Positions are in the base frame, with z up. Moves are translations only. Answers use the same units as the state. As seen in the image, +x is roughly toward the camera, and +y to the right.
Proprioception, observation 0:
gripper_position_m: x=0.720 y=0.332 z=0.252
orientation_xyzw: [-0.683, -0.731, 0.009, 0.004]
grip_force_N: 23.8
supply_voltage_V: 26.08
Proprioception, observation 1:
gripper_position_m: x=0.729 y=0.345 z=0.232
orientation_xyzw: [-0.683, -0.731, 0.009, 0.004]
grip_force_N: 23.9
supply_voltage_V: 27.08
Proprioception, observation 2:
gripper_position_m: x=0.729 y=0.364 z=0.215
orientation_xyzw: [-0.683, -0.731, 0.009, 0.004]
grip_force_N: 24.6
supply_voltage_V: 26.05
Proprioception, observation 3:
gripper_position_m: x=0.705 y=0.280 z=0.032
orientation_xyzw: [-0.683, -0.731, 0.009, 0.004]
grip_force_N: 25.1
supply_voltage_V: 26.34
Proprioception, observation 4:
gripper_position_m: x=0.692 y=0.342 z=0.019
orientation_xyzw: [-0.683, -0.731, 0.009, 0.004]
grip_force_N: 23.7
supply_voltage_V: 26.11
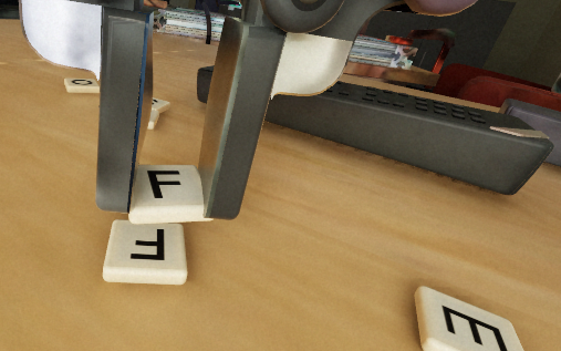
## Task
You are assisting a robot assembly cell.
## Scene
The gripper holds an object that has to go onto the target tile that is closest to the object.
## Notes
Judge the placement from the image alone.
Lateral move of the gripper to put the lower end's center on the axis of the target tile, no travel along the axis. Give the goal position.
x=0.694 y=0.339 z=0.019
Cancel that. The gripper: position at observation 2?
x=0.729 y=0.364 z=0.215
